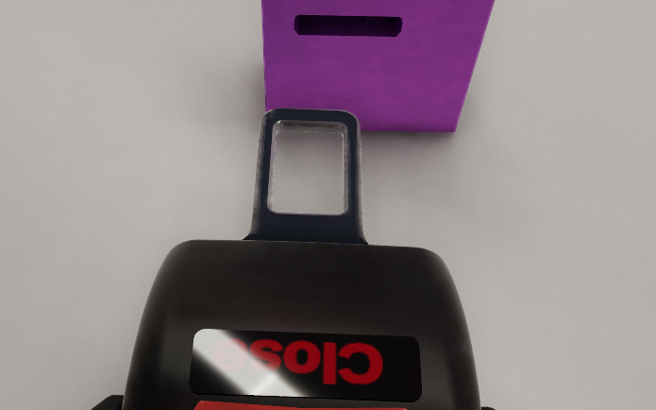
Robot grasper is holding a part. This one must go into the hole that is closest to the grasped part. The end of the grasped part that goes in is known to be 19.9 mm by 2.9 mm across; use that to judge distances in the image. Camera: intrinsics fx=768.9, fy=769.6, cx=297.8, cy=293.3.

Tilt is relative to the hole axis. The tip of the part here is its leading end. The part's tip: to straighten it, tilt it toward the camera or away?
Toward, by 8.7°.
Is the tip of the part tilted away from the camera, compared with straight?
Yes
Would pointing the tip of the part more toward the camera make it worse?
No
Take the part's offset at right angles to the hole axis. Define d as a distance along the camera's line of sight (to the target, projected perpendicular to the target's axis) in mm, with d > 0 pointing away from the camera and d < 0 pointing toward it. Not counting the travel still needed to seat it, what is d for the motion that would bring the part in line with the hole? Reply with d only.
-3.9
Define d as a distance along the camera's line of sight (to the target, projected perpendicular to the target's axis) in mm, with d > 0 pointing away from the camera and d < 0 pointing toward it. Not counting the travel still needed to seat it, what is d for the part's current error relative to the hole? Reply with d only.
3.9
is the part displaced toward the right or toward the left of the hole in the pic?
toward the left
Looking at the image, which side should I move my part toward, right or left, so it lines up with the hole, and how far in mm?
Right, 7.8 mm
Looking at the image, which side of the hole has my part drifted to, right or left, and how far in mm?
Left, 7.8 mm
